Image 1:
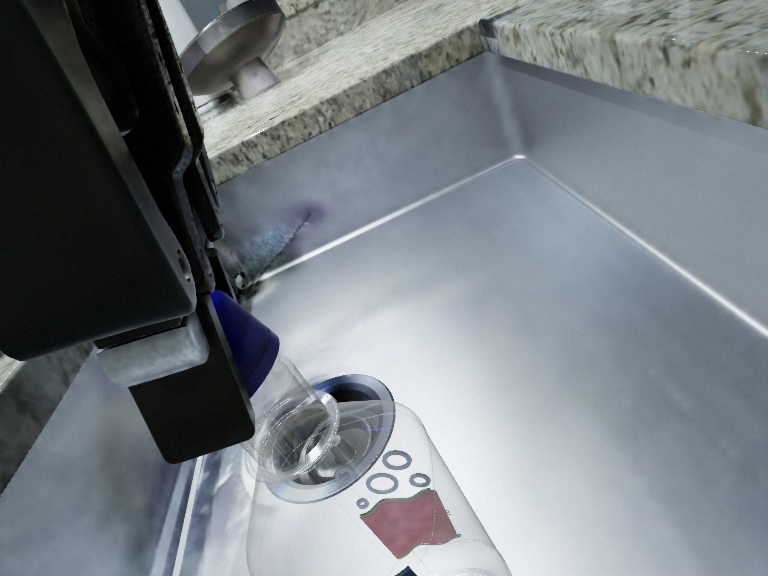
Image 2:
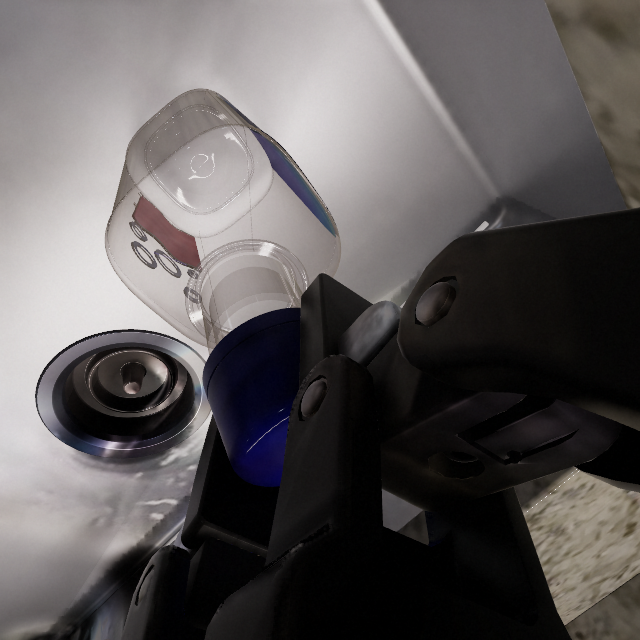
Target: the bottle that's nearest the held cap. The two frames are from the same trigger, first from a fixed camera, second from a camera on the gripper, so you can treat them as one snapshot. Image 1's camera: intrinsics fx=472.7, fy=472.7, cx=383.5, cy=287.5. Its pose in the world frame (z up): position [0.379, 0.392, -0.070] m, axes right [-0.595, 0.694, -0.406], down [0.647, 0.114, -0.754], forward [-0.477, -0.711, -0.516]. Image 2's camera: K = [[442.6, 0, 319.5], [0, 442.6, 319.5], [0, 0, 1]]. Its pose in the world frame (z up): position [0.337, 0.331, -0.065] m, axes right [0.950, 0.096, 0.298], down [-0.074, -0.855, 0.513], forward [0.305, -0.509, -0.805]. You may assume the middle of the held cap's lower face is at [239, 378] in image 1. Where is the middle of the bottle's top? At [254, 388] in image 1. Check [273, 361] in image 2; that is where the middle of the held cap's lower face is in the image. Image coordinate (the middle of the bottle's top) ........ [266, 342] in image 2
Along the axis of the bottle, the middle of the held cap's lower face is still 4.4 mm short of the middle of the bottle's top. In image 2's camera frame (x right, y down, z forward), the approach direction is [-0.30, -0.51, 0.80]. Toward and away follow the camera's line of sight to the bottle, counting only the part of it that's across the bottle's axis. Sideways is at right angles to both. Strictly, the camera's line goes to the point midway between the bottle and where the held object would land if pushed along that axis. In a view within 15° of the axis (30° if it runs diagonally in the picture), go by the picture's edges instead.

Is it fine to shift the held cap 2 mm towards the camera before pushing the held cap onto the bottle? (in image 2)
No. Swing the held cap's back end 4.8° left and 13.7° towards the camera, pivoting on its leading end. Then make that move, and slide it straight on.

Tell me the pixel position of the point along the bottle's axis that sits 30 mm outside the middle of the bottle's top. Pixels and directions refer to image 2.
[301, 441]

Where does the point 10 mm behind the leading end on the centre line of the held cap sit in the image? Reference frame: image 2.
[290, 396]

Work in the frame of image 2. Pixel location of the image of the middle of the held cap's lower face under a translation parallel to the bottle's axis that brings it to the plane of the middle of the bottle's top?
[269, 350]

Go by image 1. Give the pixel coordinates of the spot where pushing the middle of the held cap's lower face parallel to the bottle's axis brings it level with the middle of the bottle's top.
[248, 388]
